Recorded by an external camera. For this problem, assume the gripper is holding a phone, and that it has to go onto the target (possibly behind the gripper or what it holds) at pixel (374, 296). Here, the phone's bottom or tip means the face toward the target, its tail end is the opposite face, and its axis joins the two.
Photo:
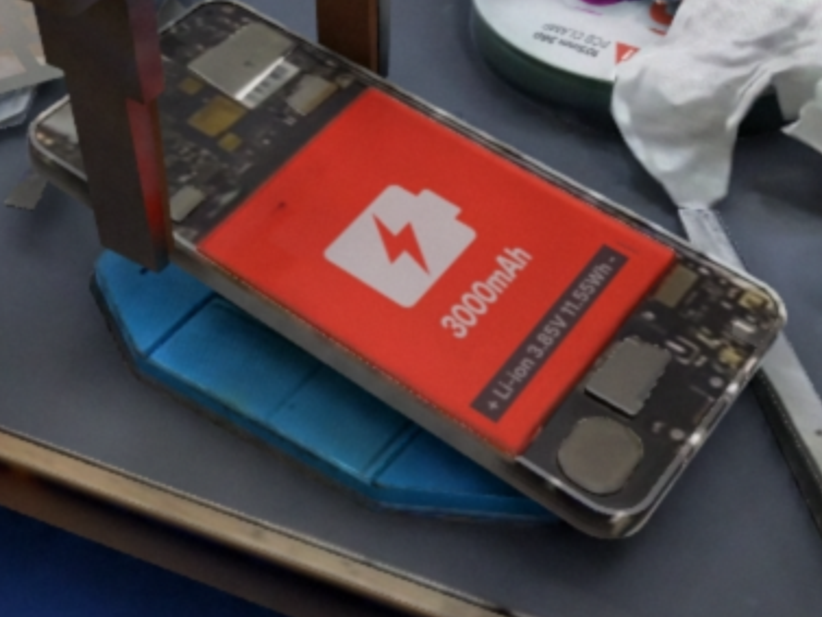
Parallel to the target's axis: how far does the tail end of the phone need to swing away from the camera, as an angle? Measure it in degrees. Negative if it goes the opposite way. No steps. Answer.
7

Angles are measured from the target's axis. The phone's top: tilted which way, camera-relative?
Toward the camera.

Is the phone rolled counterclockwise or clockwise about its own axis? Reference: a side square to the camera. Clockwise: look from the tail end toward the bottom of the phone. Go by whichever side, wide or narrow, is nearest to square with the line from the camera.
clockwise

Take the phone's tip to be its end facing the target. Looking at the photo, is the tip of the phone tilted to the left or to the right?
To the left.

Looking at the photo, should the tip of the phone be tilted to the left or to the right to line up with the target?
To the right.

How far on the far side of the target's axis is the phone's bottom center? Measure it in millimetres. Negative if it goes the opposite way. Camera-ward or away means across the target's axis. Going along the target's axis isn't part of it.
-4

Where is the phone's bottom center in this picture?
(384, 240)

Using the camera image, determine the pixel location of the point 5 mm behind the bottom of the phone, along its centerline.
(388, 225)

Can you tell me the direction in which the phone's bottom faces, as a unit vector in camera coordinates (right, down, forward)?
[-0.02, 0.68, 0.73]

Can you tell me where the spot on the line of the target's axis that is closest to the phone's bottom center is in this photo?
(374, 228)

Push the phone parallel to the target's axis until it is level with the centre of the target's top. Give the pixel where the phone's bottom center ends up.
(384, 308)

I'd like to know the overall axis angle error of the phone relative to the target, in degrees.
11°
